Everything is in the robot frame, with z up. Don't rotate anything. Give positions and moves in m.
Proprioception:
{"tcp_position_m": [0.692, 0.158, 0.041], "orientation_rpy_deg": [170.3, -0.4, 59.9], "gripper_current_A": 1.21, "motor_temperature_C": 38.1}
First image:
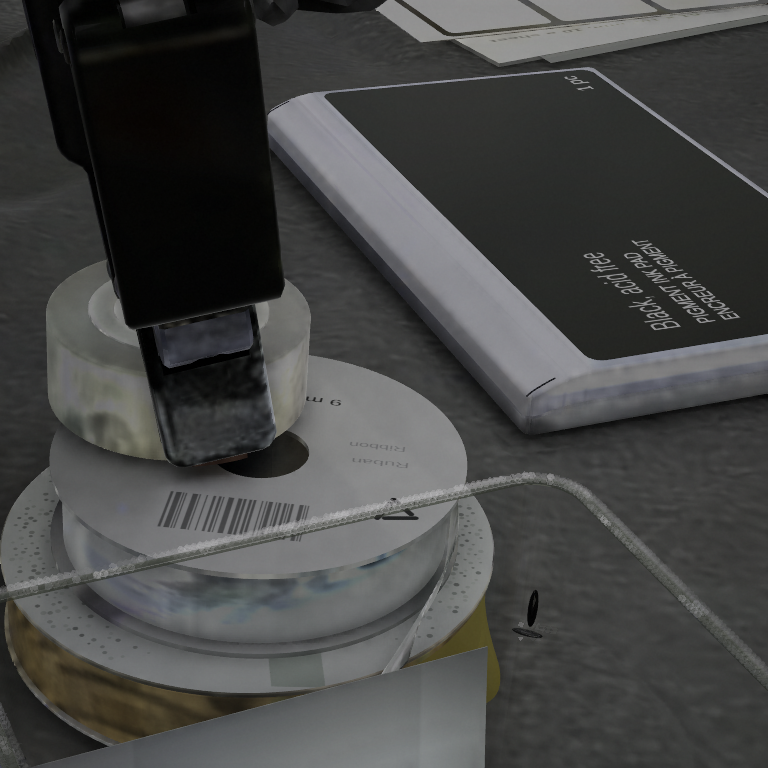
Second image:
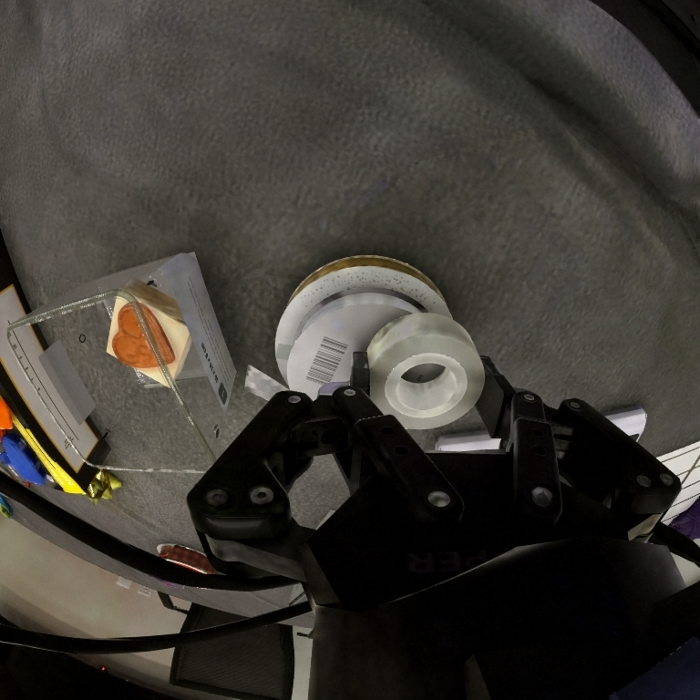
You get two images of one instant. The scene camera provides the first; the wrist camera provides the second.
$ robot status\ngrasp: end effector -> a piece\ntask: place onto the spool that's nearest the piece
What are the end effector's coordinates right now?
[0.692, 0.158, 0.041]
